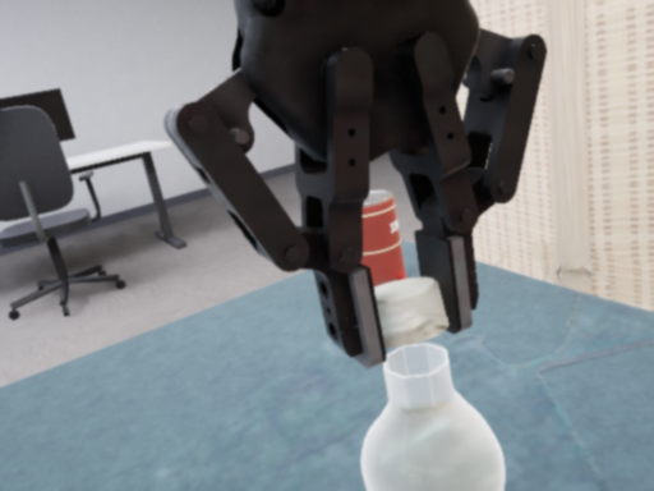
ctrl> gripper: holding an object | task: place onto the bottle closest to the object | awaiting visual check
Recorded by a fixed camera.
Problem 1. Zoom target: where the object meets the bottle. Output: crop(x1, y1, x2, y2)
crop(330, 250, 490, 410)
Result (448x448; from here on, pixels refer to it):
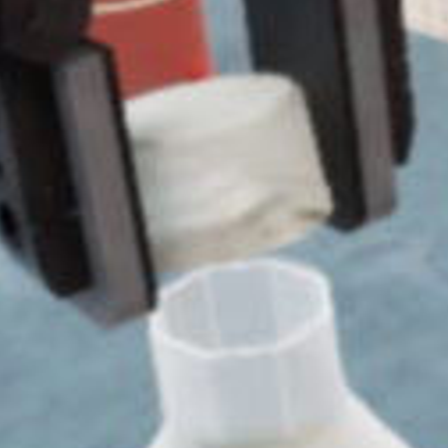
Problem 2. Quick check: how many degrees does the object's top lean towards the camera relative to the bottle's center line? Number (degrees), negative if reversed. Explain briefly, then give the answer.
If it were straight, the object would be seen about 63° from end-on
It's seen about 73° from end-on
Its top leans 73 - 63 = 10° away from the camera, so its bottom points towards the camera
So: -10
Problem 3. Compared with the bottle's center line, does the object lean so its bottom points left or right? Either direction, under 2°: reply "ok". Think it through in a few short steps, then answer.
Bottom at (215, 227)
10 mm back along its center line: (198, 156)
If it were straight, that would be at (204, 159)
The difference has a component of 5.6 px left
At about 7.51 px/mm, that's 5.6 / 7.51 = 0.7 mm
Its top leans asin(0.7 / 10) = 4° that way, so its bottom points right
So: Right
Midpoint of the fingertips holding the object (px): (212, 208)
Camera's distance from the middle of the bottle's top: 22.2 cm
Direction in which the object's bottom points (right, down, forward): [0.25, 0.96, 0.12]
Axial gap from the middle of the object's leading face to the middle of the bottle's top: 10.9 mm
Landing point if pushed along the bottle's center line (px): (227, 298)
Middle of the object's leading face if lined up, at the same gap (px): (228, 234)
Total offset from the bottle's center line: 2.9 mm
